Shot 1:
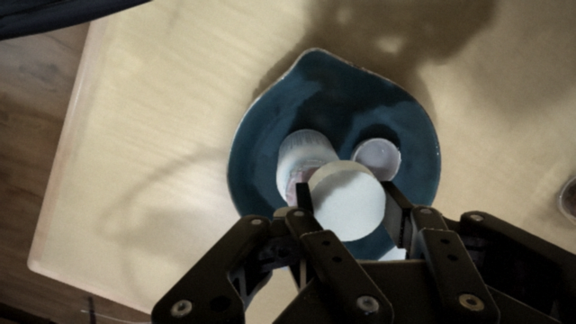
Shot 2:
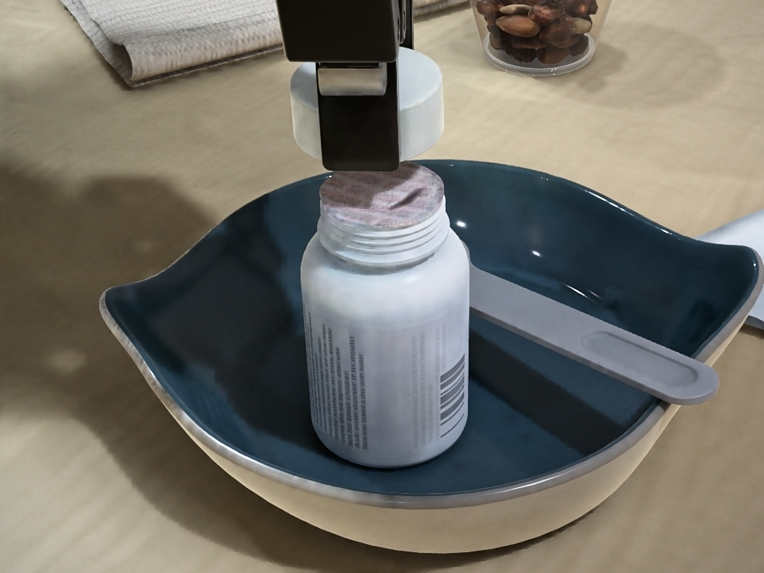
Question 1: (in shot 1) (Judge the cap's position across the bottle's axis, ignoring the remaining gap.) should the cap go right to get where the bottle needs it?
no
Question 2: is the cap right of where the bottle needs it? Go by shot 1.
yes
